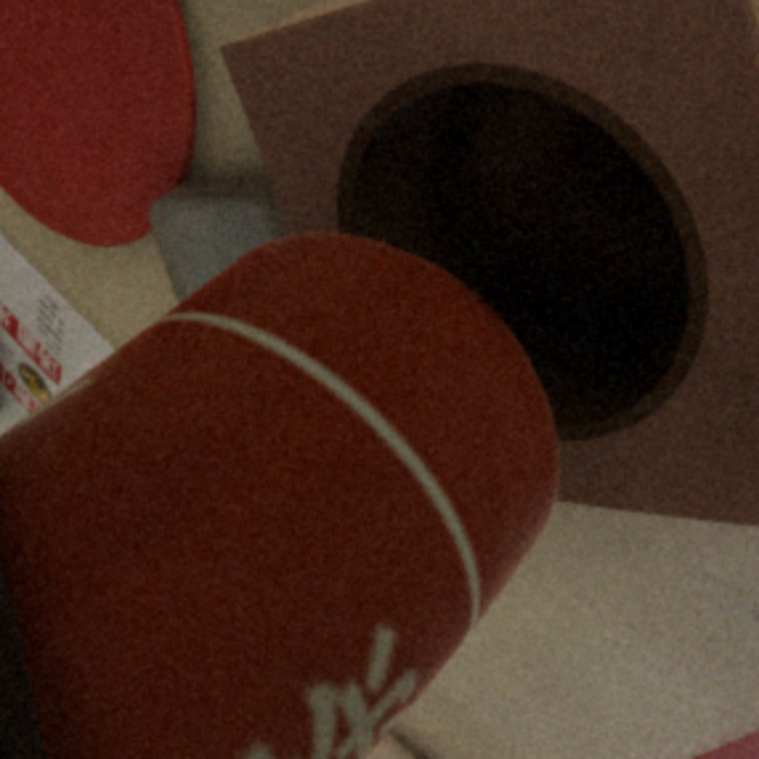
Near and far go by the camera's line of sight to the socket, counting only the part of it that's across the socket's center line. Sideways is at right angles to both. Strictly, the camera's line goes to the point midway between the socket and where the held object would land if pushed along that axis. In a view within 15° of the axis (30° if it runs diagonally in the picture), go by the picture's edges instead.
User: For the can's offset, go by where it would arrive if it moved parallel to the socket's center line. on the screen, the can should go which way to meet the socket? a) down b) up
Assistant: b
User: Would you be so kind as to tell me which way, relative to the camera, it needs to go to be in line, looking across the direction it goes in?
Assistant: Toward the camera
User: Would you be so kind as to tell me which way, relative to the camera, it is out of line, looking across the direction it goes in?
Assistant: Away from the camera
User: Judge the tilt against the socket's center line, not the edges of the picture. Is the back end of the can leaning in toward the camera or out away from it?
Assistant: away
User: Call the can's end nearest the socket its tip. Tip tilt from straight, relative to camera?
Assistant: 3.8° toward the camera.
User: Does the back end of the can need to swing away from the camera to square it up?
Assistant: No
